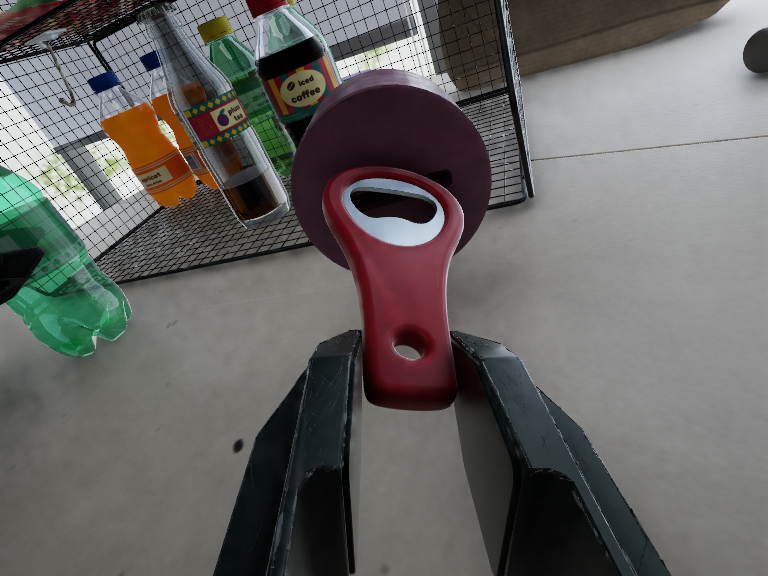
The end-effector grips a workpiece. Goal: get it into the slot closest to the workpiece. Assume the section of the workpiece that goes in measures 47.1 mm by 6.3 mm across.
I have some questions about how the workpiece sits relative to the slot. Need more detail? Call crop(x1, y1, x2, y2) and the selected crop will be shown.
crop(130, 100, 560, 530)
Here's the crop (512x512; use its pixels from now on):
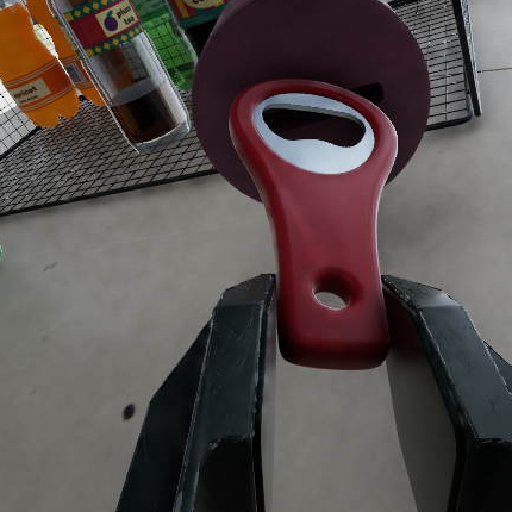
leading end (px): (310, 85)
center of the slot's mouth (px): (311, 112)
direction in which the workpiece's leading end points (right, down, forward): [-0.04, -0.69, 0.72]
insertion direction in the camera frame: [-0.03, -0.55, 0.83]
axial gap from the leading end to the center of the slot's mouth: 3.2 mm
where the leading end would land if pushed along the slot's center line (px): (309, 82)
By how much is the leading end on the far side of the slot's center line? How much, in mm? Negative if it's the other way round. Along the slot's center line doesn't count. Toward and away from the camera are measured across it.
-10.1
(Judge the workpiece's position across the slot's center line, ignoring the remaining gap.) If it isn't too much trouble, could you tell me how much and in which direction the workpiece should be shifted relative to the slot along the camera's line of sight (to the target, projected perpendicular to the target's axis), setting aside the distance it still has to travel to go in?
10.1 mm away from the camera
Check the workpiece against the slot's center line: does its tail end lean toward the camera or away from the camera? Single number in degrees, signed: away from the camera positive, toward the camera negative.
11
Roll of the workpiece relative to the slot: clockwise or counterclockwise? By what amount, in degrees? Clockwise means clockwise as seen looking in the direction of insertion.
27 degrees clockwise
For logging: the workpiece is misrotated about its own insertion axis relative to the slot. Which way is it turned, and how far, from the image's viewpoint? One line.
clockwise 27 degrees
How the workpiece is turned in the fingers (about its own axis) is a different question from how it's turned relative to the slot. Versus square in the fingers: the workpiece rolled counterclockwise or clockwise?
clockwise
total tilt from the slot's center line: 11 degrees
